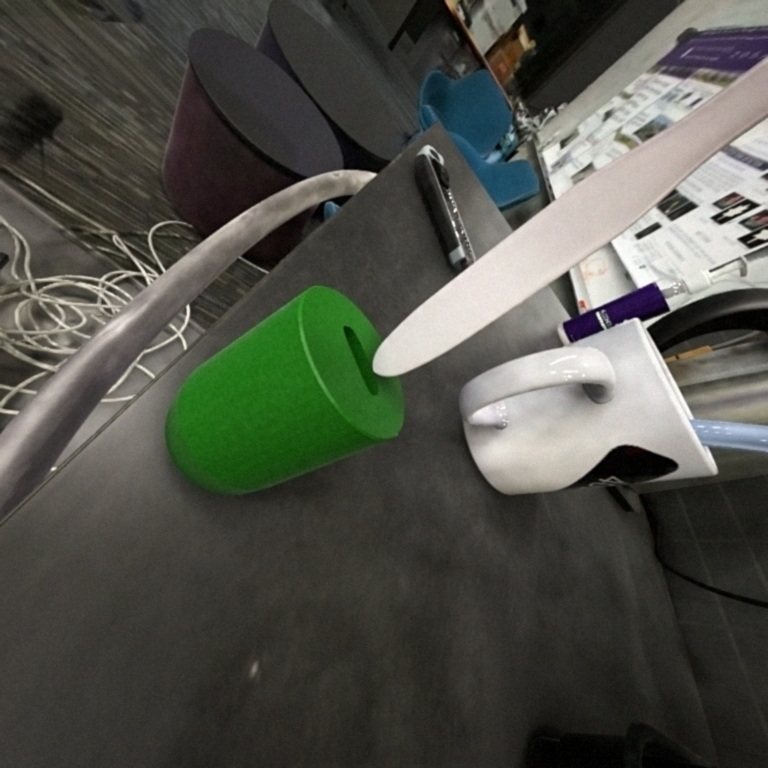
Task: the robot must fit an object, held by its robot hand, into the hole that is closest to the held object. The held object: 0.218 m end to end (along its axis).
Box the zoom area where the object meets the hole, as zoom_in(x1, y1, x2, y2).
zoom_in(280, 230, 530, 480)
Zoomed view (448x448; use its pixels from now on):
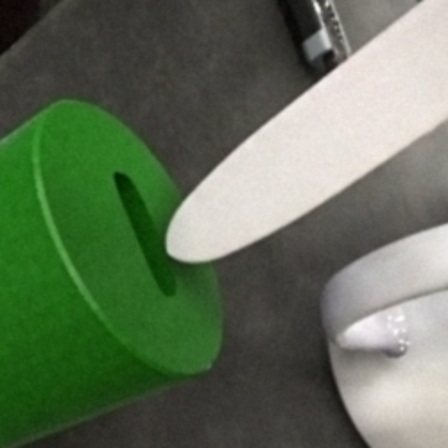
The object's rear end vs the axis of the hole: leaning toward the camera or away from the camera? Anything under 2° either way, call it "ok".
Away
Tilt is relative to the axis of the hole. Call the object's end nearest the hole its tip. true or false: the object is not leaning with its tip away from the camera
true
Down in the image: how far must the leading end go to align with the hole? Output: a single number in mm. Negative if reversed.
-4.2
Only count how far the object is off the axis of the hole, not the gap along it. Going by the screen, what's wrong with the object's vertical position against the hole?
It's low
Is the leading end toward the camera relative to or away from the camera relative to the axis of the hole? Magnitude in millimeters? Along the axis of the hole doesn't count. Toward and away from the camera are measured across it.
1.9 mm away
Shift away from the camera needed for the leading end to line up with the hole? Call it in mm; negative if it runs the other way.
-1.9
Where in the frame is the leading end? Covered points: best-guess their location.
[170, 252]
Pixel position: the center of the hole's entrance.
[147, 233]
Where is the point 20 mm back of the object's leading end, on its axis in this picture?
[278, 173]
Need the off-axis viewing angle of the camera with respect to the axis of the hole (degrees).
66
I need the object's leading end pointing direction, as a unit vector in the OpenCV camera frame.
[-0.79, 0.56, 0.25]
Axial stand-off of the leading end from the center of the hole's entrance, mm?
1.0 mm
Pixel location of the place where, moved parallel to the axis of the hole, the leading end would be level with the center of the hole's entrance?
[164, 255]
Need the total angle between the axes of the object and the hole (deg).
12
